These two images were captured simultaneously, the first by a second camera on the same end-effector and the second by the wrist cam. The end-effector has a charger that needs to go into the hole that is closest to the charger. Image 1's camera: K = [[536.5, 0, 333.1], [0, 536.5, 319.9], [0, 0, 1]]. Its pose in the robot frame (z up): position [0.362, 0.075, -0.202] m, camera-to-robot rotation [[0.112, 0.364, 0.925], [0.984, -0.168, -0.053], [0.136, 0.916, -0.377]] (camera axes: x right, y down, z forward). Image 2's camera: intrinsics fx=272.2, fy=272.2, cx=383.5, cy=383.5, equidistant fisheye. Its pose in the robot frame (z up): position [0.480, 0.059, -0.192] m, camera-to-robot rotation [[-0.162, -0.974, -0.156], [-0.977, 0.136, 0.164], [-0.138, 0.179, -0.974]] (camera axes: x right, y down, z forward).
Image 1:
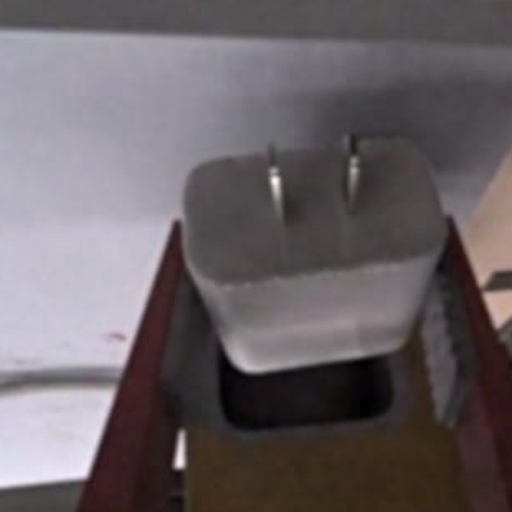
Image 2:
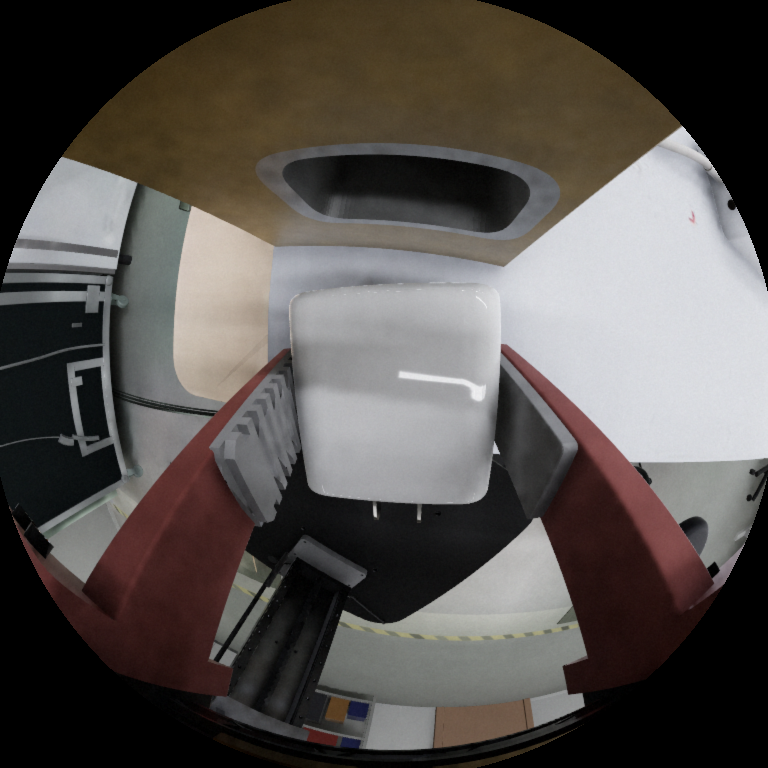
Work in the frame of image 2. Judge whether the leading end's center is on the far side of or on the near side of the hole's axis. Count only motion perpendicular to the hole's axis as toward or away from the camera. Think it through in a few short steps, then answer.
Image 2: leading end at (394, 290), hole at (404, 195)
Image 1: leading end at (316, 315), hole at (306, 371)
Let g be the gap along the axis, d the offset away from image 2's camera, and s the offset to the right in image 2
s ≈ 0.7 mm
In image 2 it looks 23.0 mm out along the axis: 0.88 g + 0.48 d = 23.0
In image 1 it looks 14.3 mm out along the axis: 0.34 g + 0.87 d - 0.36 s = 14.3
Solving: g = 21.6 mm, d = 8.3 mm
Answer: Far side
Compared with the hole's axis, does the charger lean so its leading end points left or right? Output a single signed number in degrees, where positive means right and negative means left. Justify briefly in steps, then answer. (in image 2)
Leading end at (394, 290)
50 mm back along its center line: (398, 478)
If it were straight, that would be at (368, 478)
The difference has a component of 29.6 px right
At about 3.58 px/mm, that's 29.6 / 3.58 = 8.3 mm
Its tail end leans asin(8.3 / 50) = 10° that way, so its leading end points left
Answer: -10
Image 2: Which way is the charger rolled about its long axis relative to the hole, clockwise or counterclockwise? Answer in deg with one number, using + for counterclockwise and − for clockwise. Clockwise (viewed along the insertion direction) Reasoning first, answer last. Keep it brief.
Across its leading end, its midline runs from (305, 298) to (490, 290)
Matched to the hole, that would run from (304, 297) to (490, 290)
So it's rolled about 1° counterclockwise
Answer: 1
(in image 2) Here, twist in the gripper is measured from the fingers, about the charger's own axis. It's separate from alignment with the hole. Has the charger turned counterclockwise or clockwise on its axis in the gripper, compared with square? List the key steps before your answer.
Across its leading end, its midline runs from (305, 298) to (490, 290)
Square in the fingers, that would run from (300, 297) to (487, 292)
So it's rolled about 8° counterclockwise
Answer: Counterclockwise
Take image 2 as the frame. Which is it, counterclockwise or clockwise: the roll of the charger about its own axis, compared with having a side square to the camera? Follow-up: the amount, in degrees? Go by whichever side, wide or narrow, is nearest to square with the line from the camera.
7 deg counterclockwise
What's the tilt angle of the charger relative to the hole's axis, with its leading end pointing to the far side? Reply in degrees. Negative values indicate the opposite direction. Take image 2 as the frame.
0
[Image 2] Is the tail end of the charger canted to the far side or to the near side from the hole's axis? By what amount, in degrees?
0 deg
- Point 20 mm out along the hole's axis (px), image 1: (317, 347)
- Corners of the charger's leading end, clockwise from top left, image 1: (223, 283), (391, 260), (413, 350), (232, 377)
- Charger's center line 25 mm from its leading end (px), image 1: (314, 268)
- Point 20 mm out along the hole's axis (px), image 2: (393, 277)
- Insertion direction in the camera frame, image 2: [0.13, -0.97, -0.20]
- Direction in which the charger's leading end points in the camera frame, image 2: [-0.03, -0.98, -0.20]
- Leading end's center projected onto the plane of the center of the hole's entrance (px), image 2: (405, 210)
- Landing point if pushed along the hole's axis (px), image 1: (304, 344)
